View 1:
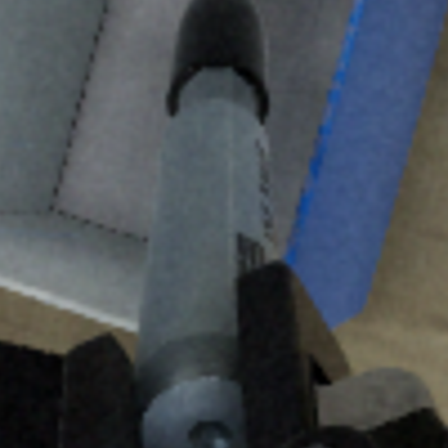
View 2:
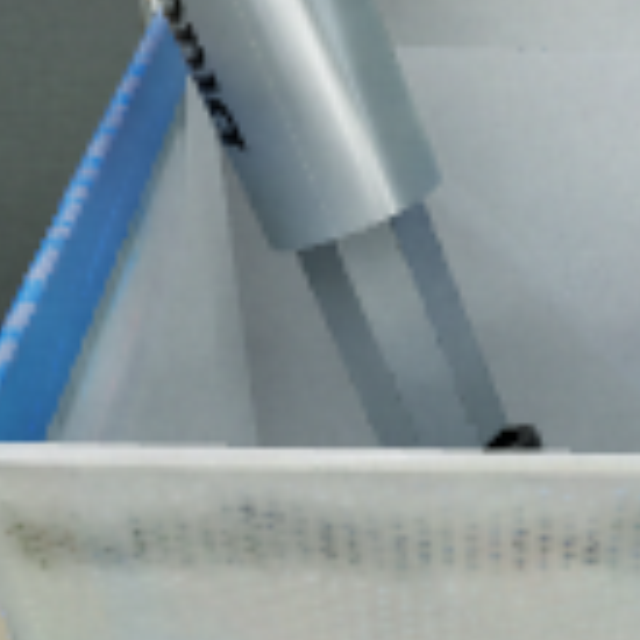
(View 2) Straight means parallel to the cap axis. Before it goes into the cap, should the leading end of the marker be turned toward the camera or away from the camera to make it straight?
toward
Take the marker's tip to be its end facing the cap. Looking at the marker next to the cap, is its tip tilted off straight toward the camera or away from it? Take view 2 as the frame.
Its tip is tilted off away from the camera.
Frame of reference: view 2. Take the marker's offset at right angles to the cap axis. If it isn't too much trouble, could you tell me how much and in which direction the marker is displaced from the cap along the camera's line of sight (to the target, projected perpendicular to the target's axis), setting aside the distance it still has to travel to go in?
2.7 mm toward the camera
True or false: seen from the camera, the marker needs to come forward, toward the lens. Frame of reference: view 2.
False
